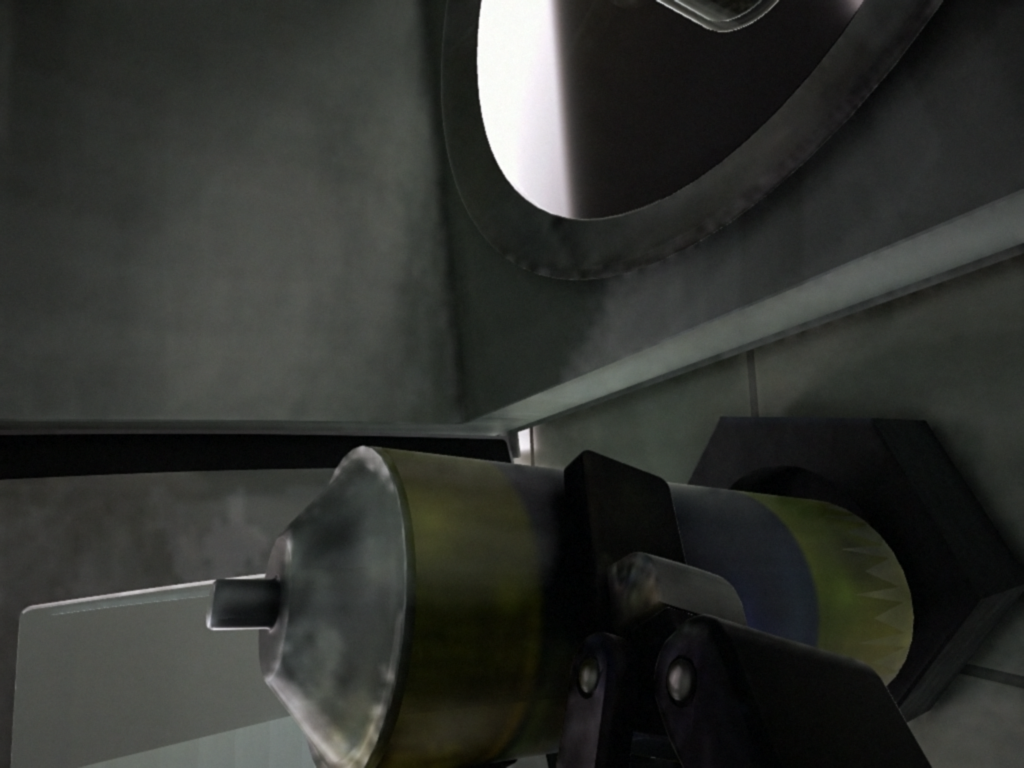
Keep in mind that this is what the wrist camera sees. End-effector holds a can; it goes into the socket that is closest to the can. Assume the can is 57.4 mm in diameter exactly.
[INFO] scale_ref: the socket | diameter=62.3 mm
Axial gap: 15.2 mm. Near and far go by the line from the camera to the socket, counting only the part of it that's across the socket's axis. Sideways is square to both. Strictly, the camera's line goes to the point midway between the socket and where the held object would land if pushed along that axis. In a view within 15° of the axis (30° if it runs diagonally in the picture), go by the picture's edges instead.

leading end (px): (811, 597)
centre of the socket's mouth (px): (787, 559)
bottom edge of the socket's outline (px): (822, 659)
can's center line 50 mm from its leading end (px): (695, 598)
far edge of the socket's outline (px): (714, 576)
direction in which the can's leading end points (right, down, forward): [0.84, 0.17, 0.51]
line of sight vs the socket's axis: 33°
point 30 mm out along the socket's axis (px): (731, 569)
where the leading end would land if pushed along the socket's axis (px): (838, 590)

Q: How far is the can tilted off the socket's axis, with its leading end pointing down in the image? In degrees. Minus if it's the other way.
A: 7

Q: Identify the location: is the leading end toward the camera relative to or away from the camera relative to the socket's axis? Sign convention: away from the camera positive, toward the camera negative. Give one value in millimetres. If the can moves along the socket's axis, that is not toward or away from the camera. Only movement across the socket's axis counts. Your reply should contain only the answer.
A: -13.6

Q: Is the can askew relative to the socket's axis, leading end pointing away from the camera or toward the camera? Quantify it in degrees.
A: 0°

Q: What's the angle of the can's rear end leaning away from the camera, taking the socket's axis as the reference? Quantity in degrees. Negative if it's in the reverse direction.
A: 0
